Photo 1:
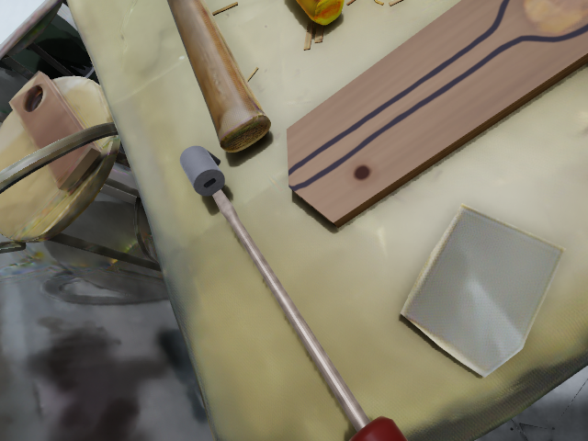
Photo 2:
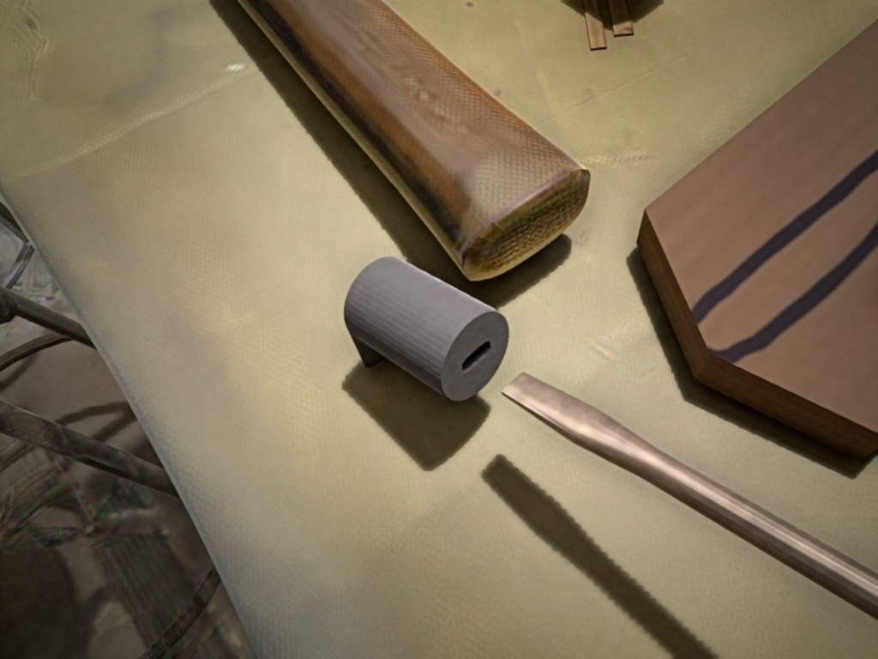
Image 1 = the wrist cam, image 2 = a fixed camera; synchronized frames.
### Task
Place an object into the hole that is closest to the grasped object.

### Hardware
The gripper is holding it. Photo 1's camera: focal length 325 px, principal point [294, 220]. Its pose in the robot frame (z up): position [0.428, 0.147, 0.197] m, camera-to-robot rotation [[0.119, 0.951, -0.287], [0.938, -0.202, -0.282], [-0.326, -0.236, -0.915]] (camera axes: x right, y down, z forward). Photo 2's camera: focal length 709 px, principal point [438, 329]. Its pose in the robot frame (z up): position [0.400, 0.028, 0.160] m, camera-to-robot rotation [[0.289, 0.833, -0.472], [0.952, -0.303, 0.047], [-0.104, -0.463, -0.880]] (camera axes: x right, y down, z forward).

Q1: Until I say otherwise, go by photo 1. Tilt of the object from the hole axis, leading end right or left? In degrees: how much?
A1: 0 degrees
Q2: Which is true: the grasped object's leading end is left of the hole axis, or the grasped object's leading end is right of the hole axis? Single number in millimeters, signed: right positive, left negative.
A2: 0.5
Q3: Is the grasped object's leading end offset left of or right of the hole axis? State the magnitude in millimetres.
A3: 0.5 mm right
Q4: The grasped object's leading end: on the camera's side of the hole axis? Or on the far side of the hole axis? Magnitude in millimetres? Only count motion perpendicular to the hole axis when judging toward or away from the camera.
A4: 2.0 mm to the far side
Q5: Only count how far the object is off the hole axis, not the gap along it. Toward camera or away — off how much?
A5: 2.0 mm away from the camera.
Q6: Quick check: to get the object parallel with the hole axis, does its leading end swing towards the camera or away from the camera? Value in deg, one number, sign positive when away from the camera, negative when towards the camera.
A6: -1
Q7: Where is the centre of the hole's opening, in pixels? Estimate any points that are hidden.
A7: [209, 183]
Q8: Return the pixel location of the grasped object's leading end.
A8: [216, 192]
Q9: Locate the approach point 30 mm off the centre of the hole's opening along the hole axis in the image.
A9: [227, 210]
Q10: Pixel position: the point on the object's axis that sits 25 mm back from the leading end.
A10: [231, 216]
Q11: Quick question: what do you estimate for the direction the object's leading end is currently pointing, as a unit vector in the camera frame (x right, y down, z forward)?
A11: [-0.50, -0.61, 0.62]
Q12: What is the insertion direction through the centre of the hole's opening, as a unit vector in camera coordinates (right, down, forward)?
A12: [-0.50, -0.62, 0.61]
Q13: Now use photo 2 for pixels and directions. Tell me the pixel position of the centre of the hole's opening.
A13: [476, 356]
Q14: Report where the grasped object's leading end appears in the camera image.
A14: [512, 383]
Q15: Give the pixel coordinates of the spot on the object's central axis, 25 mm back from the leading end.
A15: [617, 444]
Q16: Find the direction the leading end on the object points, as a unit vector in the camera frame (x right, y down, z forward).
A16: [-0.70, -0.40, 0.59]
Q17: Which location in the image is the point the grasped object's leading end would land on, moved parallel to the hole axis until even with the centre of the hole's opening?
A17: [478, 362]
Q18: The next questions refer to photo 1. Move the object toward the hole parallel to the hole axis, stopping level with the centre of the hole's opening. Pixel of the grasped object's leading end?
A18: [211, 184]
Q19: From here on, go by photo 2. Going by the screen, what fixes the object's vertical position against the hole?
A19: Bring it higher
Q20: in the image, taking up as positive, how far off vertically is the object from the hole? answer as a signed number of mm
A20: -0.8 mm
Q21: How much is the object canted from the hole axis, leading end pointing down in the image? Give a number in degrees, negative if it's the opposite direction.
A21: 1
